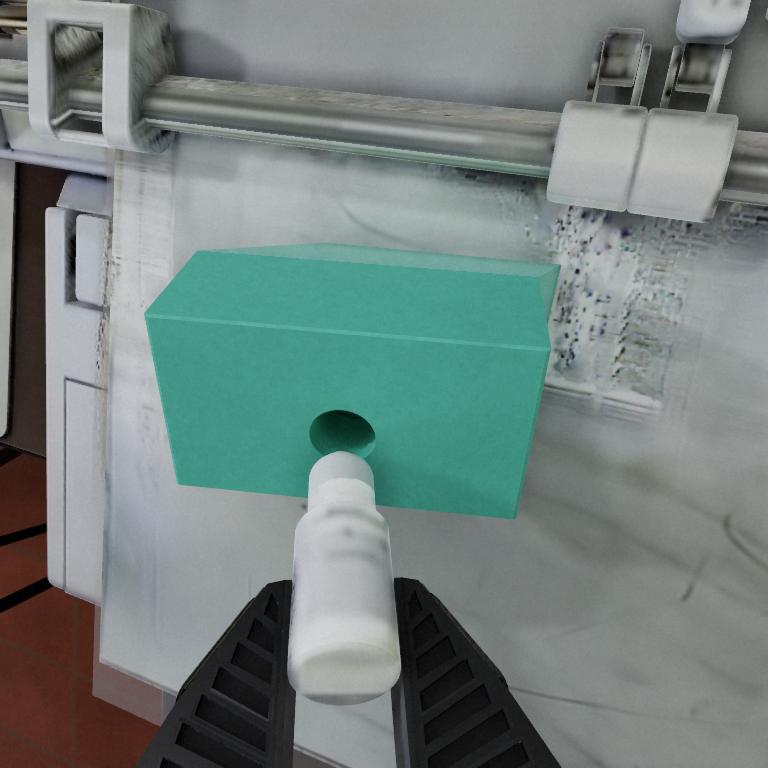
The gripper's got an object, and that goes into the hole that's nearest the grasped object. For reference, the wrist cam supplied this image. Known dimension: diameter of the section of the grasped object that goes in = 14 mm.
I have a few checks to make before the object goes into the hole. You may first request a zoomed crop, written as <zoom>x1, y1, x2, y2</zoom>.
<zoom>130, 330, 500, 700</zoom>
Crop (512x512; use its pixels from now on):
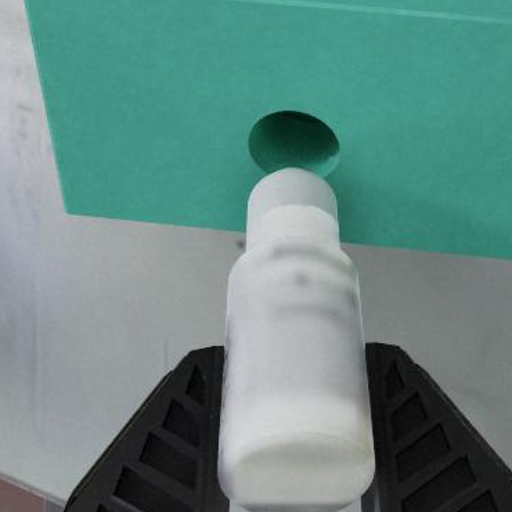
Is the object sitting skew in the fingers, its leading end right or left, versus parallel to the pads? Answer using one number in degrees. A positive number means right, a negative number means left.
+0.1
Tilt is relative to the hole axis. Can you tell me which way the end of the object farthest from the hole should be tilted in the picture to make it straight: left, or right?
Left
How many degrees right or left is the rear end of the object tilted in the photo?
10.0° right.
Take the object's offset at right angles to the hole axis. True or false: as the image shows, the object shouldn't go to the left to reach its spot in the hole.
False
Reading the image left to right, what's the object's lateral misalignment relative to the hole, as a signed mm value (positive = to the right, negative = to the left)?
+1.0 mm
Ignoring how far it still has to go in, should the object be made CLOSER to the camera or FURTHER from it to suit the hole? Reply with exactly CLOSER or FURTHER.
CLOSER
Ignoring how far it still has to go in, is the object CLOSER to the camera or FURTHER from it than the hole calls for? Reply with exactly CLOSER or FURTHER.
FURTHER
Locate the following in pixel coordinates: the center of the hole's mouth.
[293, 148]
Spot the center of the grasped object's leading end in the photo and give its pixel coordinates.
[292, 181]
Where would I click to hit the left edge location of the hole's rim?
[248, 136]
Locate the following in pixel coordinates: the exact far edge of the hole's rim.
[285, 181]
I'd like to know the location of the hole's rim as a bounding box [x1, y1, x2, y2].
[248, 110, 339, 183]
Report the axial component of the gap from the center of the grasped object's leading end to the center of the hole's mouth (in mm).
3.0 mm
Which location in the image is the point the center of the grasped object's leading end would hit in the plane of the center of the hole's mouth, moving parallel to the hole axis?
[294, 169]
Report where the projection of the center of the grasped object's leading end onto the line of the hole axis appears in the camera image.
[290, 159]
